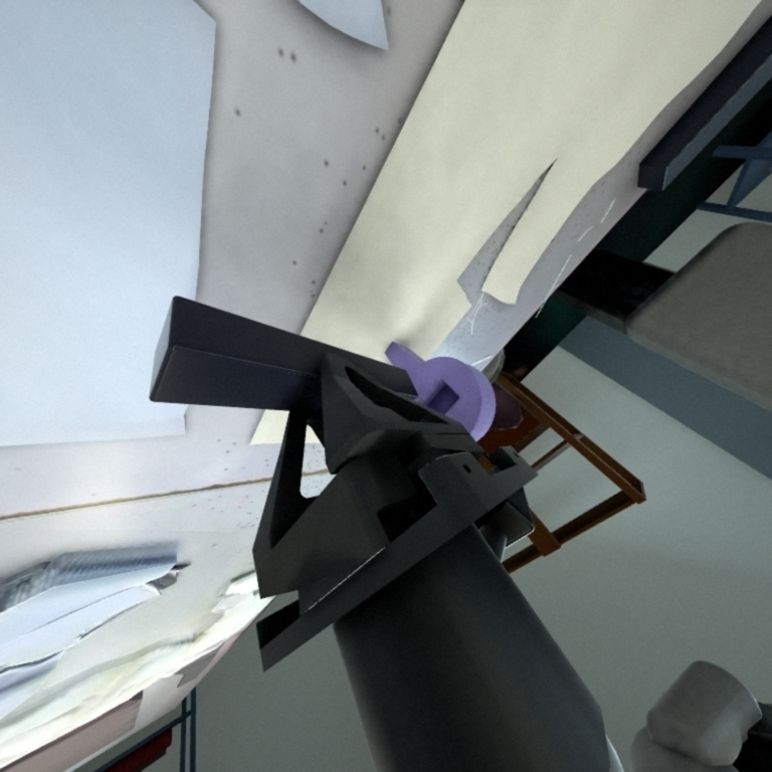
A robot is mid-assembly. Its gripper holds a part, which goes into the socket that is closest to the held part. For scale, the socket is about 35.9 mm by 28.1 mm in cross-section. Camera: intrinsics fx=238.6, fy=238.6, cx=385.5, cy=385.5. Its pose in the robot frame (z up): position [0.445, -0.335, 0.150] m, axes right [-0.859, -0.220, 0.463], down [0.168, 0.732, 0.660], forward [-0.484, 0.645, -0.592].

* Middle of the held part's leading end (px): (397, 394)
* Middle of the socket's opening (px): (436, 401)
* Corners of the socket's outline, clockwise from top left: (439, 376), (460, 397), (433, 427), (415, 405)
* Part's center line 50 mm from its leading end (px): (352, 385)
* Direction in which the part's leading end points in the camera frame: [0.65, 0.14, 0.74]
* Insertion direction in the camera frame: [0.69, 0.15, 0.71]
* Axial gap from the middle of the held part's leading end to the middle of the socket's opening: 33.6 mm
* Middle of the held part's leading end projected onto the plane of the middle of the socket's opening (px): (421, 398)
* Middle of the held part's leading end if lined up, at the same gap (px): (412, 397)

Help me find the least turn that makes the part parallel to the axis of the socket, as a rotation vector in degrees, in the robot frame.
[1, 2, 2]

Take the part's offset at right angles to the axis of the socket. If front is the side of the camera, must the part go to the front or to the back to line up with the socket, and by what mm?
To the front, 16.0 mm.

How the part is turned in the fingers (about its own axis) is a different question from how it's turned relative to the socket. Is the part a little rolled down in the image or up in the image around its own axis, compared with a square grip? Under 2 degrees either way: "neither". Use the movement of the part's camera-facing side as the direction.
Down

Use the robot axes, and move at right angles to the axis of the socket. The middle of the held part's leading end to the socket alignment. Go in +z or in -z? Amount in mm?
+z, 13.2 mm

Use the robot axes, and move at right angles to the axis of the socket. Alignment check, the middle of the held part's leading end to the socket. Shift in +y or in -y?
-y

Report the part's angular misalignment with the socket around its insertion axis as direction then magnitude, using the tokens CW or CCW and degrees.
CW 15

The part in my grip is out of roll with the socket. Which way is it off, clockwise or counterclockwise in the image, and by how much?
Clockwise, by 15°.

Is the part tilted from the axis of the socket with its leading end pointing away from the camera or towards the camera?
Away

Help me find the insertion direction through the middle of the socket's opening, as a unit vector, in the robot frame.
[-0.91, 0.41, 0.00]

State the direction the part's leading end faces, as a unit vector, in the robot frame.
[-0.90, 0.44, -0.05]
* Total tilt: 3 degrees
